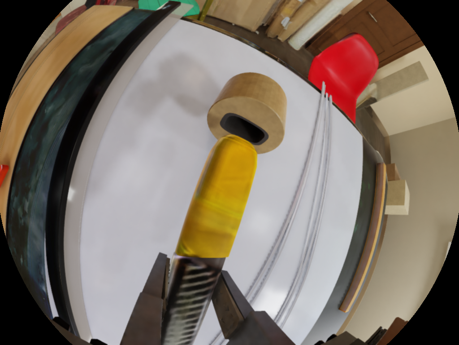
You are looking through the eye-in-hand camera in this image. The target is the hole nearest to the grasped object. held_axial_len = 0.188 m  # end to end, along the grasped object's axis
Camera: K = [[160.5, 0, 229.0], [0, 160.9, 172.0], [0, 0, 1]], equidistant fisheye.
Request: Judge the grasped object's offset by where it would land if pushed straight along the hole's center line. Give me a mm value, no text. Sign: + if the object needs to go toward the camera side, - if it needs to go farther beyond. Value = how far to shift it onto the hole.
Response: -10

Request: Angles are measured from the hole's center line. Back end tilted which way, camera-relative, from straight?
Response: Away from the camera.

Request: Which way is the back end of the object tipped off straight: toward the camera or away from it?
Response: The back end is tipped away from the camera.
